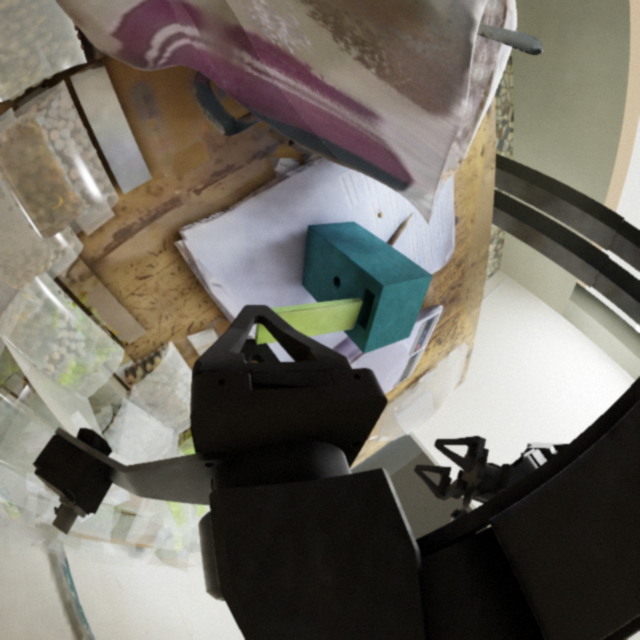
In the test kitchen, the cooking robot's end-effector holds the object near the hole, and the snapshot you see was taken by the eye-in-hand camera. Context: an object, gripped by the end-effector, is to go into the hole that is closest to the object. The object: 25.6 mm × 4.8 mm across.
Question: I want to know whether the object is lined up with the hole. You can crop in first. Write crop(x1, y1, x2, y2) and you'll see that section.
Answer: crop(230, 230, 410, 410)
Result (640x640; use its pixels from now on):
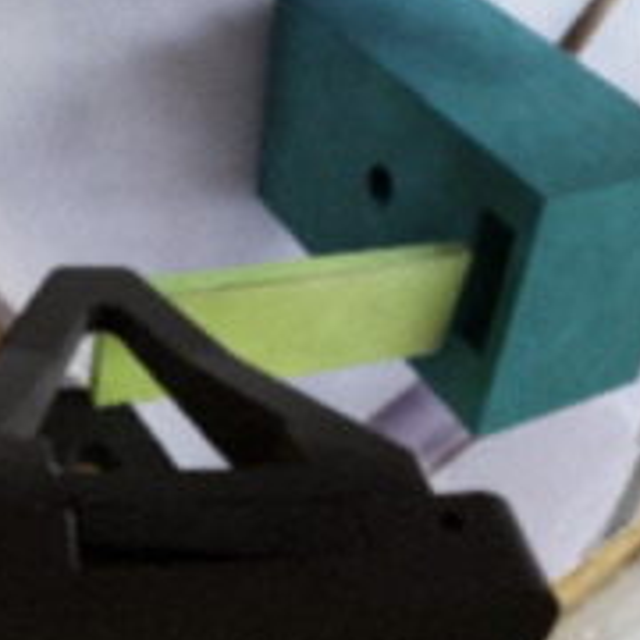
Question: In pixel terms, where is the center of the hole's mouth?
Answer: [482, 283]
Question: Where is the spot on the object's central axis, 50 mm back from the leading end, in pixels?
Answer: [229, 329]
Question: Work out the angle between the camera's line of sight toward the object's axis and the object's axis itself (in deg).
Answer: 54 deg
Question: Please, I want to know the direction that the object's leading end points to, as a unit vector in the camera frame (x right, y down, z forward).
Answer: [0.87, -0.13, 0.48]
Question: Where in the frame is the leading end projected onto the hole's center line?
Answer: [473, 285]
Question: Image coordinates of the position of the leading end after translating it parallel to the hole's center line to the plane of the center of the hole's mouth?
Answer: [457, 295]
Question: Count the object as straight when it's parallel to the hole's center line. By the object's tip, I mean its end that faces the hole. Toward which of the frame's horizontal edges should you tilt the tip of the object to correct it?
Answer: Toward the top edge
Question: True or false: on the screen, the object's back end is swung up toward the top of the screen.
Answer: True
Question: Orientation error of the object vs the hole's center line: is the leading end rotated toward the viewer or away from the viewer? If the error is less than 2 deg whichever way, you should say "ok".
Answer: ok
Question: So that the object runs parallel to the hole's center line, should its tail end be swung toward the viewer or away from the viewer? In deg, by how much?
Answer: away, 1 deg
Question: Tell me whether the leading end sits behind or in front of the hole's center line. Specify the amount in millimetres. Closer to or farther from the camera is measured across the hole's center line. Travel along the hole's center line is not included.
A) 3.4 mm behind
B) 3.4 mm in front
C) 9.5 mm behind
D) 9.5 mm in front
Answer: C
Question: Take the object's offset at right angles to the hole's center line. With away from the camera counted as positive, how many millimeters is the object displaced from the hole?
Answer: 9.5 mm
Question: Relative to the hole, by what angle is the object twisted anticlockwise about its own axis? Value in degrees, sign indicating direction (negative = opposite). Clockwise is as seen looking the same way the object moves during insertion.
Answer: -1
